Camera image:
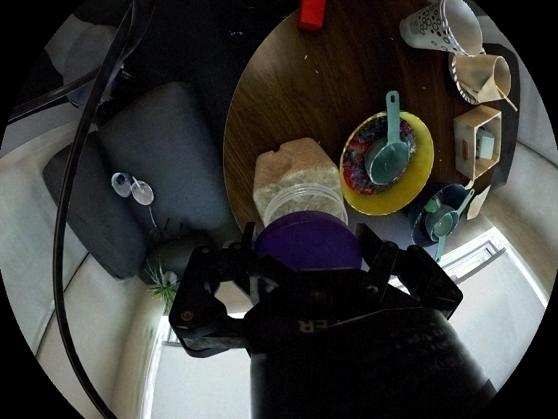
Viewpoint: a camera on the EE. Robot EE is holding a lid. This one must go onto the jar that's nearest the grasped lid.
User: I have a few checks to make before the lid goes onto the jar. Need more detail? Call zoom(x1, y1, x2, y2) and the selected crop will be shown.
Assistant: zoom(210, 160, 380, 330)
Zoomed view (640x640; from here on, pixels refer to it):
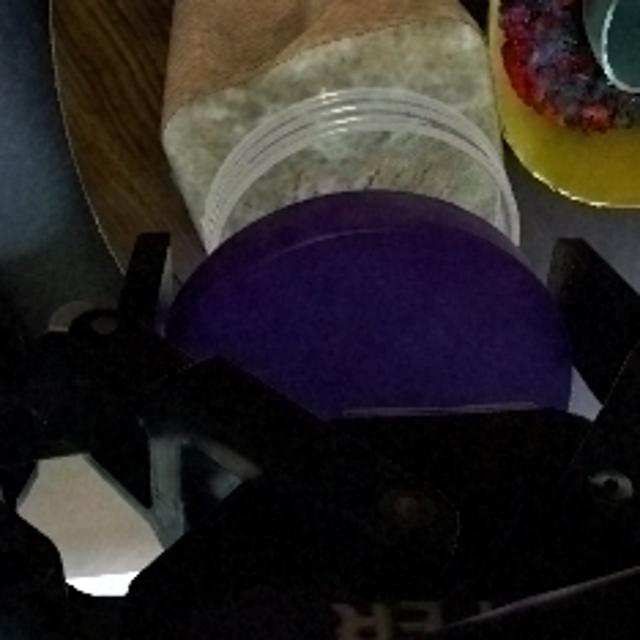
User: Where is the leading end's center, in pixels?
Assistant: x=360, y=384
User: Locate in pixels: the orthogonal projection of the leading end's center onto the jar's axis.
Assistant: x=400, y=381
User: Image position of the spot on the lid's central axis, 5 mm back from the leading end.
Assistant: x=363, y=397
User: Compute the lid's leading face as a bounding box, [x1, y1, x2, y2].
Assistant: [154, 189, 553, 526]
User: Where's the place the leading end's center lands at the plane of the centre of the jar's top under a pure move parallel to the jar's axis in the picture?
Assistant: x=335, y=265
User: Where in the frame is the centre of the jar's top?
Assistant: x=369, y=264
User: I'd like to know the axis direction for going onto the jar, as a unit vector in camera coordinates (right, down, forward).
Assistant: [-0.06, -0.57, 0.82]
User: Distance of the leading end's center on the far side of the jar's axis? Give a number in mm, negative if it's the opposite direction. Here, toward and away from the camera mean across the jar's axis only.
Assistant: -2.5
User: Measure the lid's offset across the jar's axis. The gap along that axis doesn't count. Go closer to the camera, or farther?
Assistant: Farther.
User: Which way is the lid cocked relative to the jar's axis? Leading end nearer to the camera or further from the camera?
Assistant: further
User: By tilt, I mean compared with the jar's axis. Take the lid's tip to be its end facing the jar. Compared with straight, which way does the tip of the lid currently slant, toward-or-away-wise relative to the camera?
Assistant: Away from the camera
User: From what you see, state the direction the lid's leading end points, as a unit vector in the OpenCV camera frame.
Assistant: [-0.03, -0.36, 0.93]
